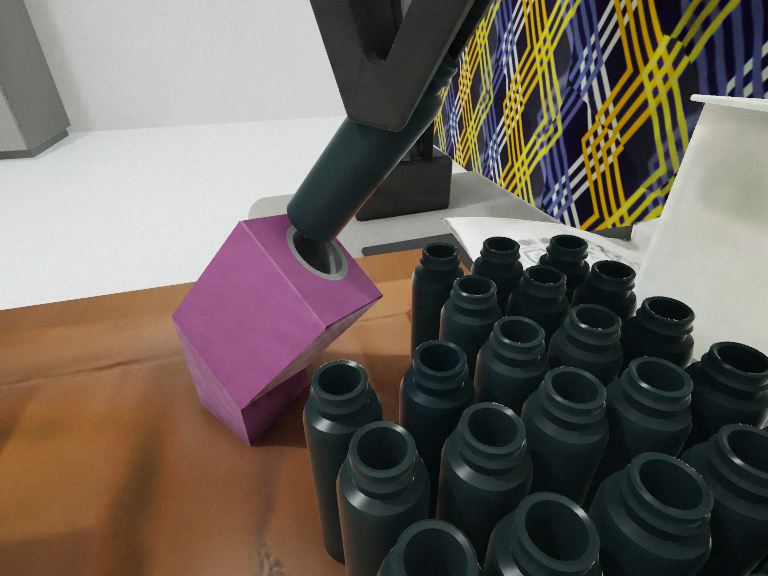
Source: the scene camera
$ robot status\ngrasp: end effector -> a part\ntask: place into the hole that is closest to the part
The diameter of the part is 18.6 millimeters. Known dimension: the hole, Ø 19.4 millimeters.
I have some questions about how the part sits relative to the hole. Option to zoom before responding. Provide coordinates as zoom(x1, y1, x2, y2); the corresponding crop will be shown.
zoom(220, 100, 460, 340)
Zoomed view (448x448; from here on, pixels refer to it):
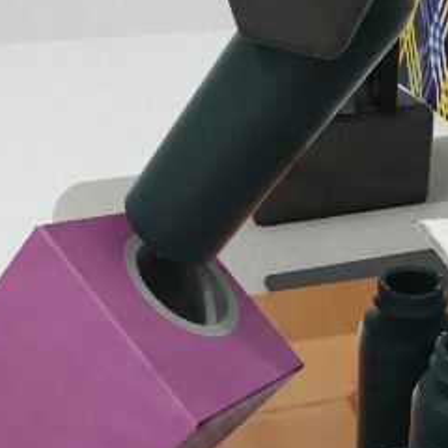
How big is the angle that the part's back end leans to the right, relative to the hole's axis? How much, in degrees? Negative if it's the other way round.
-2
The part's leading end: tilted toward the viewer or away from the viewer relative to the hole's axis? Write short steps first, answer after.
If it were straight, the part would be seen about 60° from end-on
It's seen about 53° from end-on
Its back end leans 60 - 53 = 7° toward the viewer, so its leading end points away from the viewer
Final answer: Away
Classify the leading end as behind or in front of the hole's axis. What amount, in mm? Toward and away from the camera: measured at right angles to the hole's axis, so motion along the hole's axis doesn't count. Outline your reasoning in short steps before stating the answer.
Leading end at (171, 226), hole at (183, 282)
Gap along the axis ≈ 5.0 mm
Pushed straight in, it lands at (156, 245)
Its miss has a component of 10.2 px away from the viewer
Scale that way ≈ 2.96 px/mm
Offset = 10.2 / 2.96 = 3.4 mm
Final answer: Behind, 3.4 mm
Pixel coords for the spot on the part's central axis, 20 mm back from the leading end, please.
(230, 147)
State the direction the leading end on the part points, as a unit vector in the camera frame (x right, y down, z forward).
[-0.58, 0.54, 0.61]
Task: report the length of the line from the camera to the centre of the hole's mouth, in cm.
14.7 cm
